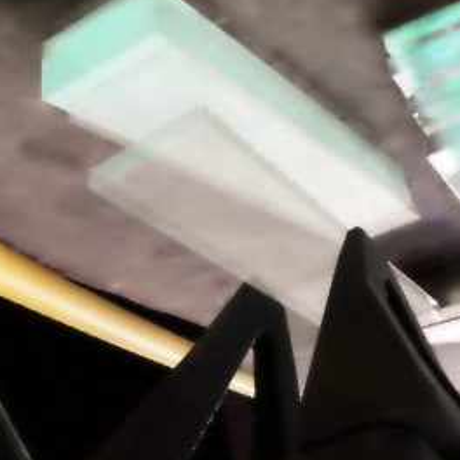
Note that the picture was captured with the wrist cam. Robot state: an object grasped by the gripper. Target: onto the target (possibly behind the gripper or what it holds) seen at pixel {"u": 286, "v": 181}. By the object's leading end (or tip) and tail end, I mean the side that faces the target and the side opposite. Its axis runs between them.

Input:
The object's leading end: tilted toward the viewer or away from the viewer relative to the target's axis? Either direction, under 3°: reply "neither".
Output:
Away
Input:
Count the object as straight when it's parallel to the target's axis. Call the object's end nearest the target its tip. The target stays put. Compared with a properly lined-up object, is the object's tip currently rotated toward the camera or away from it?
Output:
The tip is rotated 11.8° away from the camera.
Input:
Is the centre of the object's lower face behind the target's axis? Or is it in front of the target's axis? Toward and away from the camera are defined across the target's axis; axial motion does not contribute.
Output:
Behind
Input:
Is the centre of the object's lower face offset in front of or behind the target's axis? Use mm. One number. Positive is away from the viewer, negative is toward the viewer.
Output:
8.8
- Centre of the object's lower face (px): (299, 250)
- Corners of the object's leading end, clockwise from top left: (88, 169), (201, 102), (439, 303), (357, 337)
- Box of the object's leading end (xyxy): [88, 102, 439, 337]
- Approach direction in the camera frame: [-0.17, -0.84, 0.51]
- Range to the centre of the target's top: 17.2 cm
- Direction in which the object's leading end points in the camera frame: [-0.15, -0.72, 0.68]
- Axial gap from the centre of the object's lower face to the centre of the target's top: 15.5 mm
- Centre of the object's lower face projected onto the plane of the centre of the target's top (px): (289, 195)
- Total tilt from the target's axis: 11.8°
